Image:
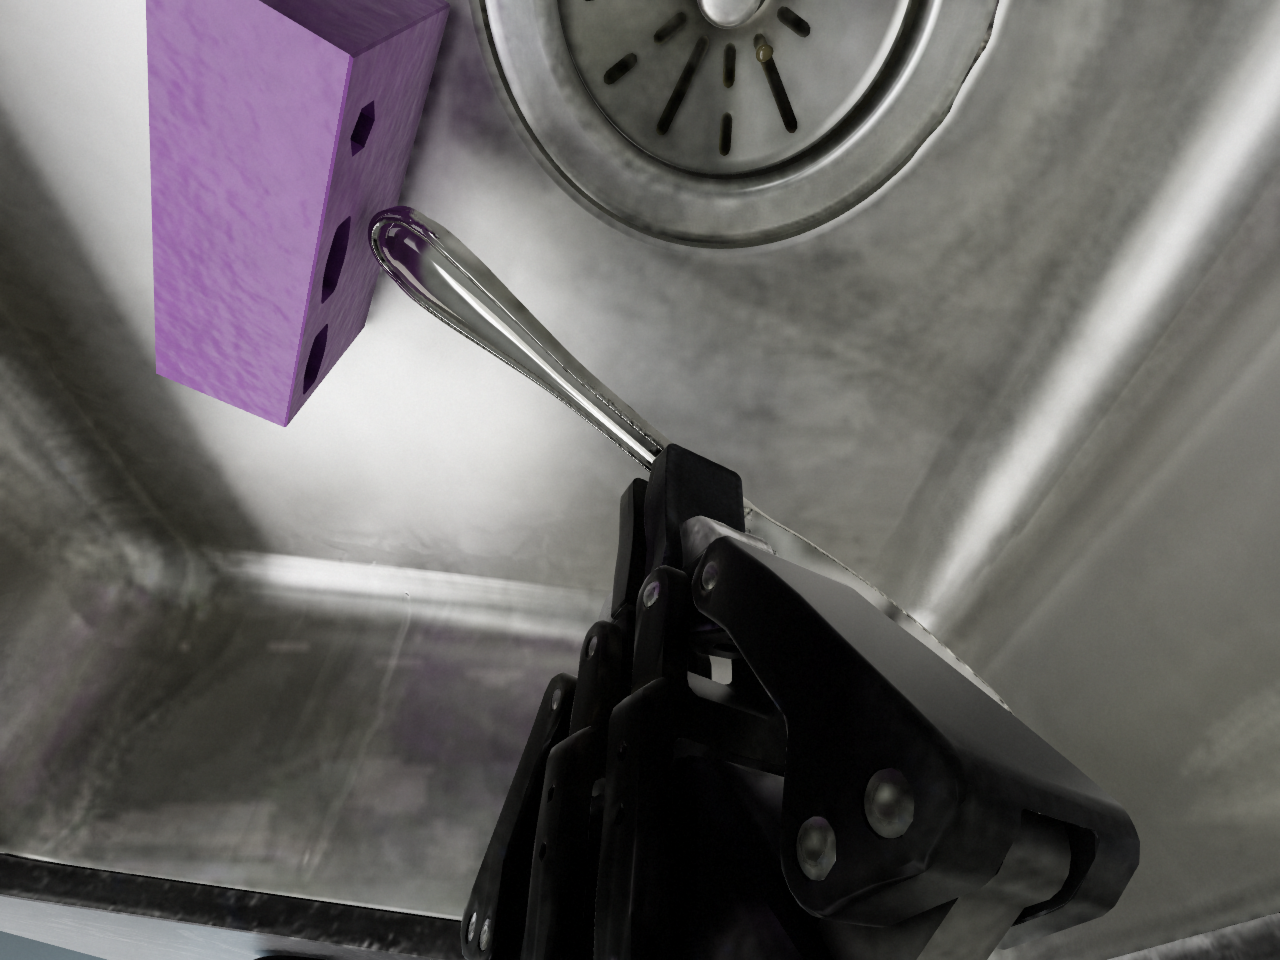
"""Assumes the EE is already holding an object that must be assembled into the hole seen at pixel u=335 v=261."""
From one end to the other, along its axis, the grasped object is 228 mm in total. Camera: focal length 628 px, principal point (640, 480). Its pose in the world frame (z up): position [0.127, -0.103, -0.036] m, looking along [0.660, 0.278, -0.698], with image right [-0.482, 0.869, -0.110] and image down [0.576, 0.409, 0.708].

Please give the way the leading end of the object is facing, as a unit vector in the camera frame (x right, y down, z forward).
[-0.77, -0.63, -0.07]
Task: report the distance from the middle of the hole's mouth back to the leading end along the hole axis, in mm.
3.0
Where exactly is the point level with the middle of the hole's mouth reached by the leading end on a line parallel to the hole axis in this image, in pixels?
(364, 215)
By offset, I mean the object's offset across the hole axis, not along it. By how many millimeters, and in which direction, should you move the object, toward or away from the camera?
6.9 mm toward the camera
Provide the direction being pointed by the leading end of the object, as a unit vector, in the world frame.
[-0.04, -0.95, -0.31]
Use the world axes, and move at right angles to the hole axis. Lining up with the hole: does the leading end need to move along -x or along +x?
+x
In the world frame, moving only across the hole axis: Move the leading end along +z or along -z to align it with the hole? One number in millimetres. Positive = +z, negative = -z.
13.2
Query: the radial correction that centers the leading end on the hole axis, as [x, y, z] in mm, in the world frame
[6.5, 0.0, 13.2]
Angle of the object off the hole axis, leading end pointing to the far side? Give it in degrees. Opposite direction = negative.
14
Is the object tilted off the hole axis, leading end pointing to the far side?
yes
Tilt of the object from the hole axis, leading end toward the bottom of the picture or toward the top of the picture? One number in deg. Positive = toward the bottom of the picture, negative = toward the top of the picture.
-12
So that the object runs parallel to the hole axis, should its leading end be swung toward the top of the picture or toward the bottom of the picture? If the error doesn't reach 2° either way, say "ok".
down
